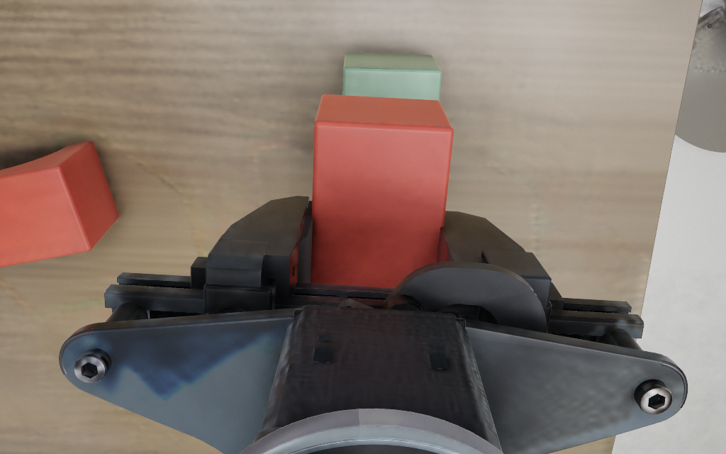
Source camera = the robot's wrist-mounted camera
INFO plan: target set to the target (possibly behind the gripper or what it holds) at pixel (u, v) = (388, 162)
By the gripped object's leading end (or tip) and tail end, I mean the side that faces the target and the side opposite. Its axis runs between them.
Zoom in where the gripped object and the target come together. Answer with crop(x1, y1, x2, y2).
crop(230, 0, 670, 440)
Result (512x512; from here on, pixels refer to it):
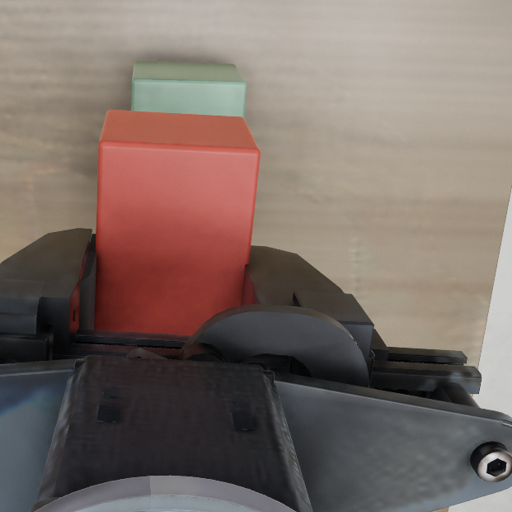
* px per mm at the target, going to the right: 3.6
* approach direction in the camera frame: [-0.01, -0.39, 0.92]
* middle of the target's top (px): [184, 189]
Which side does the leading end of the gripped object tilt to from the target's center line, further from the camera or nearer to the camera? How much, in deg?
1° further
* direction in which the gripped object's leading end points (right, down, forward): [0.00, -0.38, 0.93]
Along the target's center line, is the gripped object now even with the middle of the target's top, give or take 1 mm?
no
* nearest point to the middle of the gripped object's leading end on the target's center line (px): [190, 240]
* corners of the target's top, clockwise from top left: [130, 77], [248, 81], [232, 290], [126, 287]
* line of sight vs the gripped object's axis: 21°
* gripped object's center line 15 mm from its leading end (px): [168, 266]
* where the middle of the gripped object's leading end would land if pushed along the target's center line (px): [164, 190]
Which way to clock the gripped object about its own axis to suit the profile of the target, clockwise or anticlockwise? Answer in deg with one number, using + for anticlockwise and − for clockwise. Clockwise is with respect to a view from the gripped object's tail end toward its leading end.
1
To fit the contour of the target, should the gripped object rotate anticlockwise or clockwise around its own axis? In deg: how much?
1° anticlockwise
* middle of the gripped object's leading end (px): [167, 241]
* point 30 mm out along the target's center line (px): [189, 227]
